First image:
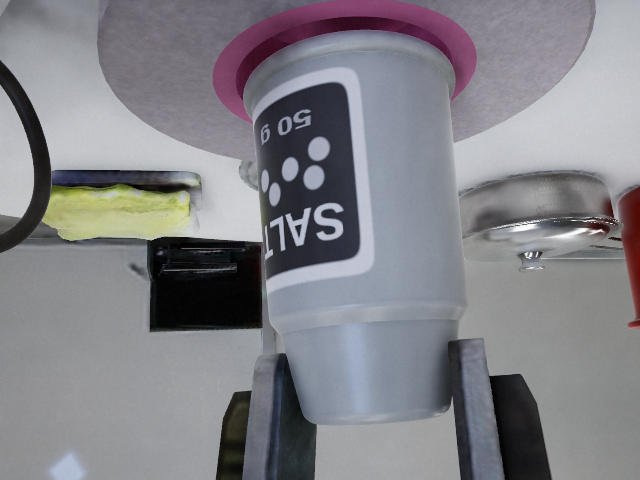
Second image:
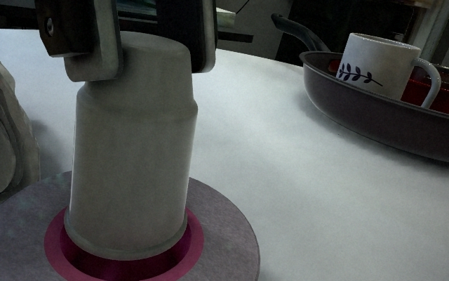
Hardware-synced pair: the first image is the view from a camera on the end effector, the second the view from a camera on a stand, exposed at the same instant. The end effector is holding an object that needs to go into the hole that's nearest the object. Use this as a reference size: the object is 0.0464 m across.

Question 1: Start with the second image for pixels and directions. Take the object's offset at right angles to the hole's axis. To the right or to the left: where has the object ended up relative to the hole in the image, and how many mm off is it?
To the left, 1 mm
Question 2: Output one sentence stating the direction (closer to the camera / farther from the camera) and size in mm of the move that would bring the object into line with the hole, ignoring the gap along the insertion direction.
Move it 3 mm closer to the camera.
